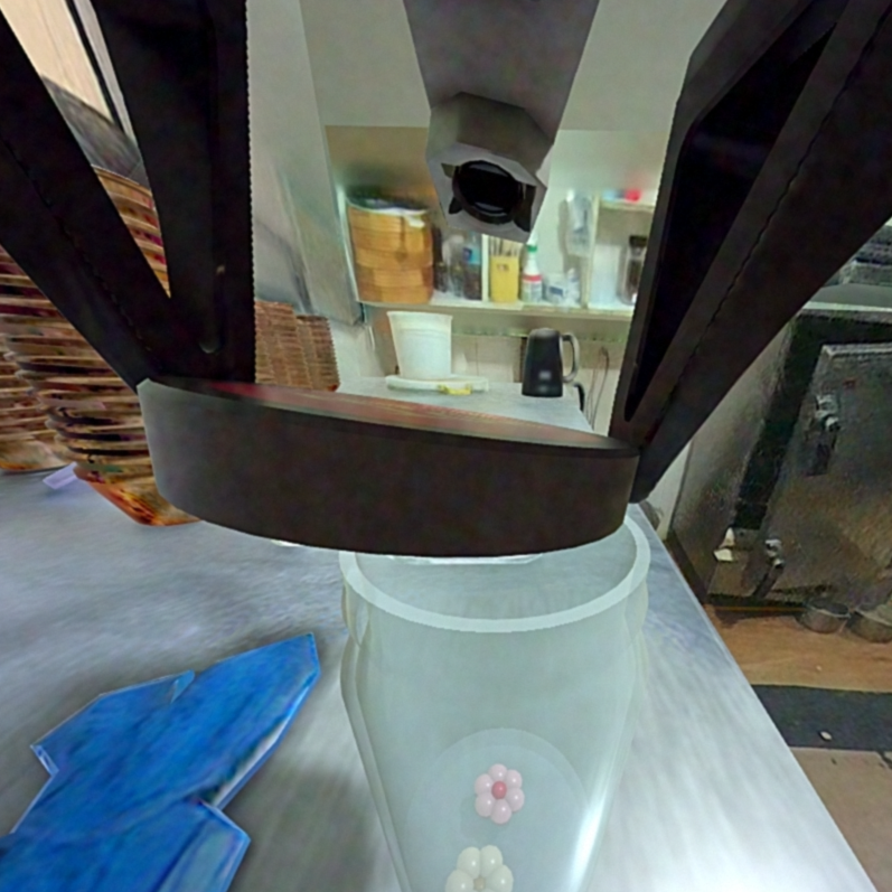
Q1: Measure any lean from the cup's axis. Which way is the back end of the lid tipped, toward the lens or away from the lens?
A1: Away from the lens

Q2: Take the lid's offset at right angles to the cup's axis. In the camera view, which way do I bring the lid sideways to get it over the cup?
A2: To the right

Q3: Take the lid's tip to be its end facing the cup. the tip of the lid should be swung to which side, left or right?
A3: right
